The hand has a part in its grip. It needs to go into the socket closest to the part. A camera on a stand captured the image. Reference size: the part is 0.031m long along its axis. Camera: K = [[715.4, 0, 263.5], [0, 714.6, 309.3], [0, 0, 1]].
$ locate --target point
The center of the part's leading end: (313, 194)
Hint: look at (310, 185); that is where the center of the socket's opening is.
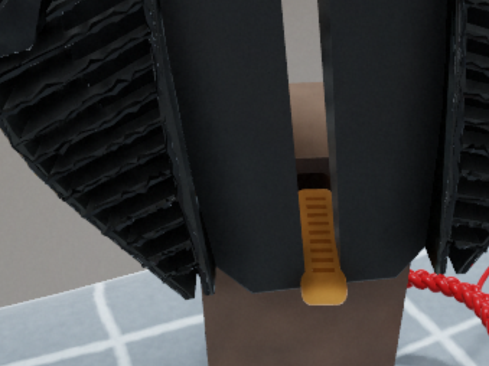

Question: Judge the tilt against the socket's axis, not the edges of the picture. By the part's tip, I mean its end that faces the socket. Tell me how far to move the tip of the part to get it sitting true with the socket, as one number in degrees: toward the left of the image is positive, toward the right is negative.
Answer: 3°
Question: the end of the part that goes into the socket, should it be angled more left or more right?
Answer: left
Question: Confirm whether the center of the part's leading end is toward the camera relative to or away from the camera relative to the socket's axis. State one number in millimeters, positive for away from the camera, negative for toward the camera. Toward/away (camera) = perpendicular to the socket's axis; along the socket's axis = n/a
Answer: -2.3
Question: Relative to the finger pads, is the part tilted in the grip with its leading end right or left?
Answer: Right
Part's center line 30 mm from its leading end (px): (325, 298)
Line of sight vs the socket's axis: 32°
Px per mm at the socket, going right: 5.1
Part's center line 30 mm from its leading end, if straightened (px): (336, 297)
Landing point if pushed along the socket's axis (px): (309, 174)
